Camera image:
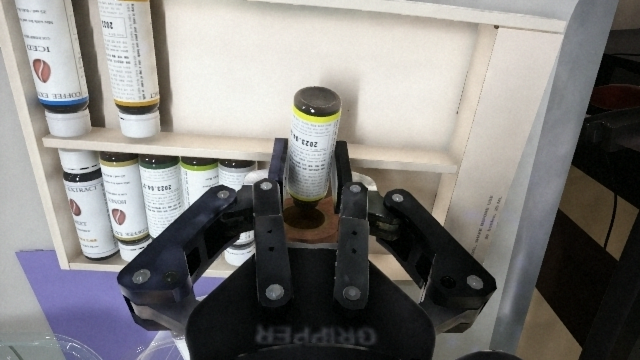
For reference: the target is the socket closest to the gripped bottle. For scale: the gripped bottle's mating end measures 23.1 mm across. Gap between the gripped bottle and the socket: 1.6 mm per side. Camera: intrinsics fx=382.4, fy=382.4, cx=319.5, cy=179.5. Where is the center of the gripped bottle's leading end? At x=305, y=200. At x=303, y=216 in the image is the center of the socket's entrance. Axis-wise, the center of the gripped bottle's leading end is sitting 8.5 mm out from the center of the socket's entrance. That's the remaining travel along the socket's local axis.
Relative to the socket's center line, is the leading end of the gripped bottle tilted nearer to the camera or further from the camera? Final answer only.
further

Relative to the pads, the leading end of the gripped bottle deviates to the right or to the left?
left

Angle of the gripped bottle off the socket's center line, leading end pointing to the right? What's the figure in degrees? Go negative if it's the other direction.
0

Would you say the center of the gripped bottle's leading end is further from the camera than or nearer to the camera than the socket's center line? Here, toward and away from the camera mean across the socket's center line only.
further
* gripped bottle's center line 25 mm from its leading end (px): x=309, y=168
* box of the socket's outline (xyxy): [281, 205, 325, 229]
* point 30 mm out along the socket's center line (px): x=308, y=171
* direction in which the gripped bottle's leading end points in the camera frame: [-0.11, 0.74, 0.67]
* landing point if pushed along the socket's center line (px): x=304, y=212
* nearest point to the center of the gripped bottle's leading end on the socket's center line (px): x=304, y=204
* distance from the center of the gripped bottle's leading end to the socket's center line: 5.3 mm
